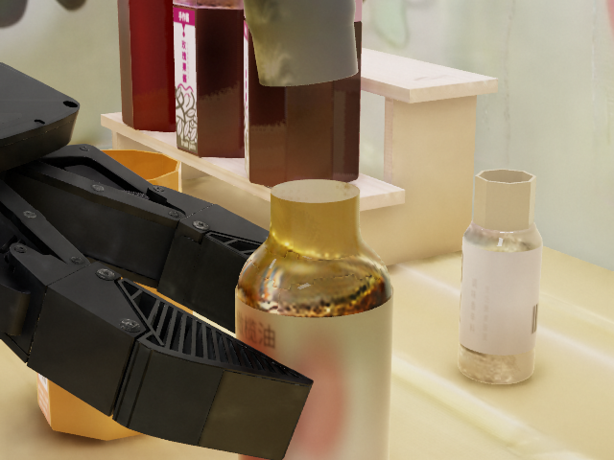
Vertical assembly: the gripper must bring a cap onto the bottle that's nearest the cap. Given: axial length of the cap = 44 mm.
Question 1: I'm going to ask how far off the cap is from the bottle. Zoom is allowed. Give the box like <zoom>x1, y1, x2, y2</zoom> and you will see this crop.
<zoom>200, 0, 510, 310</zoom>
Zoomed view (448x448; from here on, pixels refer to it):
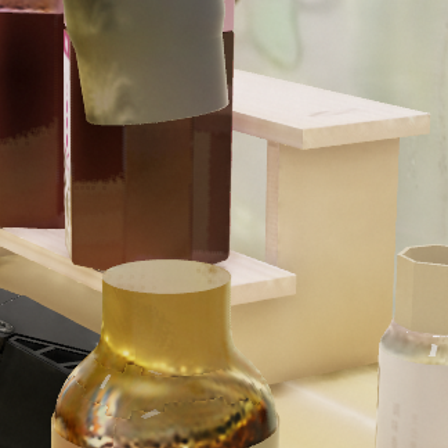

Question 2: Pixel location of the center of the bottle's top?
(166, 276)

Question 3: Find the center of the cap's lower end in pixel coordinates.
(157, 112)

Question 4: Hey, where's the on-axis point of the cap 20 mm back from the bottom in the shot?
(144, 4)

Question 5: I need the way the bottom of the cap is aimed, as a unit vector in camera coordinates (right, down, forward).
[0.12, 0.96, 0.25]

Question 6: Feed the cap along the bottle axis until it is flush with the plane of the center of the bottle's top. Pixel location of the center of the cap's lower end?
(156, 276)

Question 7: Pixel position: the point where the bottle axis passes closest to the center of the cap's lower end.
(167, 112)

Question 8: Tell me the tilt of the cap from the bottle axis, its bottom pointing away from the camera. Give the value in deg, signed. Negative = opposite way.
-2

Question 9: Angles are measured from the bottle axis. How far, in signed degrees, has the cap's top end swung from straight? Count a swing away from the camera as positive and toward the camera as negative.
+2°

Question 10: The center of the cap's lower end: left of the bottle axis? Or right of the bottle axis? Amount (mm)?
left, 2 mm

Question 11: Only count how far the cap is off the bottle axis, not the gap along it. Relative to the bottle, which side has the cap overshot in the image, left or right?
Left

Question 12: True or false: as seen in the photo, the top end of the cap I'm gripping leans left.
True

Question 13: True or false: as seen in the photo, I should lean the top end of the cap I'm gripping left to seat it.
False
